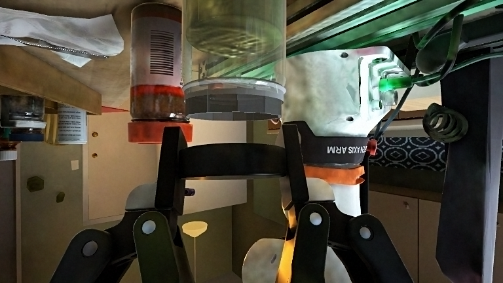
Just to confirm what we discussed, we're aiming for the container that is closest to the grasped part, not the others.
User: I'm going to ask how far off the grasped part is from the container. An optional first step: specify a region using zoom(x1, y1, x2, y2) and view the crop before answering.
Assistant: zoom(170, 80, 340, 250)
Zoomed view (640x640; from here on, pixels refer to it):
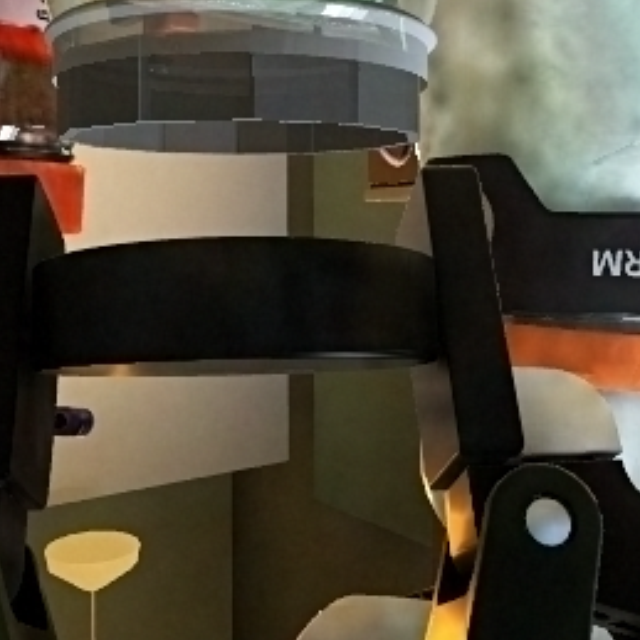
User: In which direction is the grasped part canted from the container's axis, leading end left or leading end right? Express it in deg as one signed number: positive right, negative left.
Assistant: -1
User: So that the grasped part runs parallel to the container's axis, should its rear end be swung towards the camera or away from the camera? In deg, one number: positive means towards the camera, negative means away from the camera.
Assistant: -11
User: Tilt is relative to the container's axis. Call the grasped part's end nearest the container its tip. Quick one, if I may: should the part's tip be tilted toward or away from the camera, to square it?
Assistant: Toward
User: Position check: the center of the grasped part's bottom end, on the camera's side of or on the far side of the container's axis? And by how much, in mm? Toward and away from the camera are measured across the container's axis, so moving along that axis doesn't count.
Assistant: Can't tell exactly from this view: probably between 4.0 mm to the camera's side and 10.0 mm to the far side. I'd look again from closer, or from another side.
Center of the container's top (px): (241,140)
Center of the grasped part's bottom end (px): (238,270)
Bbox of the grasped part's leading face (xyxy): [33, 235, 436, 294]
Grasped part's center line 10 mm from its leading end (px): (239,348)
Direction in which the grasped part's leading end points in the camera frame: [-0.03, -0.98, 0.18]
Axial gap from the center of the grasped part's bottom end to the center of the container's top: 16.4 mm
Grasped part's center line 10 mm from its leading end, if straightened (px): (238,348)
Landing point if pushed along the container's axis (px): (237,143)
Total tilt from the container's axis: 11°
